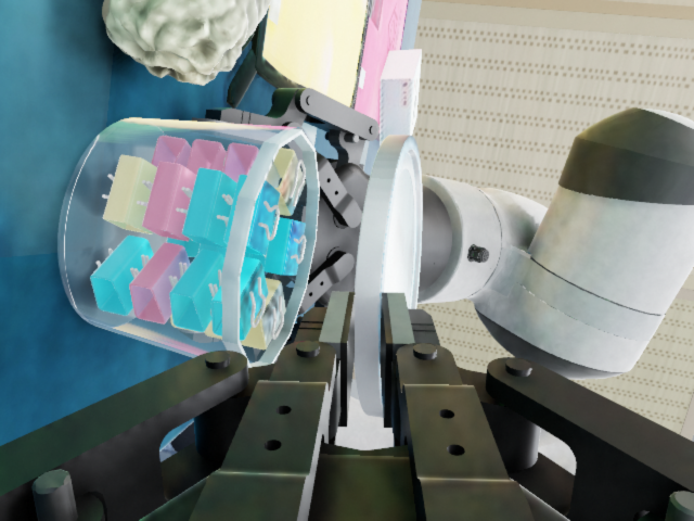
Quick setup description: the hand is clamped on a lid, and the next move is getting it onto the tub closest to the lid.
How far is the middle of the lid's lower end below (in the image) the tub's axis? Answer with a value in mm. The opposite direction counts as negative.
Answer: 0.8
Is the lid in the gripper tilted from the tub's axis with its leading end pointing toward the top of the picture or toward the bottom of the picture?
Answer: Down
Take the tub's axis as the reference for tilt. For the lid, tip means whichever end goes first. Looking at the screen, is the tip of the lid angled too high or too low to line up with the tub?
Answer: Too low
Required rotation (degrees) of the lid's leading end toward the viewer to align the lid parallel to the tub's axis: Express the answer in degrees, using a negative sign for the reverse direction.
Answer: 4
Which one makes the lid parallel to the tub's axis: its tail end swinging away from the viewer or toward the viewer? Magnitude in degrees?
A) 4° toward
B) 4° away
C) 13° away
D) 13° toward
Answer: B
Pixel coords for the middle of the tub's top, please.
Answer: [286, 254]
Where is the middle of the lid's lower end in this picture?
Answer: [384, 274]
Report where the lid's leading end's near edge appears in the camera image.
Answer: [355, 270]
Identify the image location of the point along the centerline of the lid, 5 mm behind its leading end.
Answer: [397, 275]
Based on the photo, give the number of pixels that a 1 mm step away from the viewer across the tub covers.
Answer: 0.7
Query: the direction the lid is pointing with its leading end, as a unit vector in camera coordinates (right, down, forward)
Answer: [-0.97, -0.07, 0.23]
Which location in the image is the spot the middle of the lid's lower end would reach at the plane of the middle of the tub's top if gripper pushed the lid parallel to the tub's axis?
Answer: [285, 255]
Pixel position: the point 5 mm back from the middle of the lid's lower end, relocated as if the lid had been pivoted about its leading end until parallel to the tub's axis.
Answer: [397, 277]
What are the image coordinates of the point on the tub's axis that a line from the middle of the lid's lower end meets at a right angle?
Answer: [385, 272]
